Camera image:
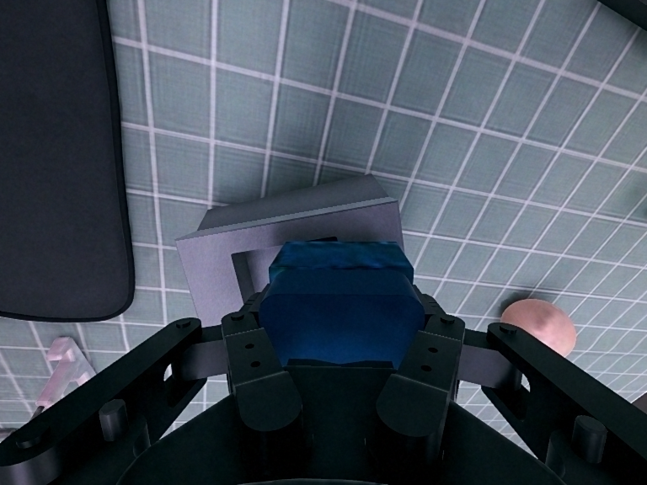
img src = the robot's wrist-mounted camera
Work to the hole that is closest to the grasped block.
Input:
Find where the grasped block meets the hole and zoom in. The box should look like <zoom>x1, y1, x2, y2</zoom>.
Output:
<zoom>170, 140, 490, 460</zoom>
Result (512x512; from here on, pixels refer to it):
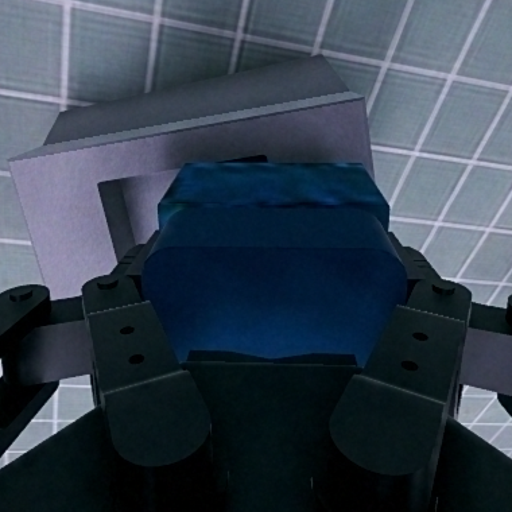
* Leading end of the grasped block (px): (272, 244)
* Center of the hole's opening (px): (197, 248)
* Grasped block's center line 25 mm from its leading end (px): (272, 280)
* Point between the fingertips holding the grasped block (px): (272, 259)
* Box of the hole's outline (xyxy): [96, 153, 293, 333]
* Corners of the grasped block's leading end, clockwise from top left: (182, 162), (363, 162), (354, 319), (191, 315)
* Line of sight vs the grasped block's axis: 27 deg
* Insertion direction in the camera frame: [0.04, -0.23, 0.97]
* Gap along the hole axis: 3.7 mm
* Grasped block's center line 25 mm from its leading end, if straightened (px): (273, 275)
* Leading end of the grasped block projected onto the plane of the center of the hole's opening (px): (272, 240)
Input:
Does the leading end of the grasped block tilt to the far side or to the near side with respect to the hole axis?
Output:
Near side
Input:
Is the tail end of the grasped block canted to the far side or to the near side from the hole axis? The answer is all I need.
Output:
Far side
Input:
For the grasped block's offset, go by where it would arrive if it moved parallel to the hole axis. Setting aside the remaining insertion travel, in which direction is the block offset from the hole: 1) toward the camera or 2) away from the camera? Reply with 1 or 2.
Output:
1
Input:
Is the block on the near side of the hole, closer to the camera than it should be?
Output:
Yes
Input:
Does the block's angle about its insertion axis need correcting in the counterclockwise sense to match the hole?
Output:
Yes.
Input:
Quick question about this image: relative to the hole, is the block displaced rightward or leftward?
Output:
It's displaced rightward.
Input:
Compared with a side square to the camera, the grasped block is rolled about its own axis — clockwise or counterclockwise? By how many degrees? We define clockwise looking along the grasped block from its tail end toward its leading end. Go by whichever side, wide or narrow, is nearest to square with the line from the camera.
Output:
0 deg
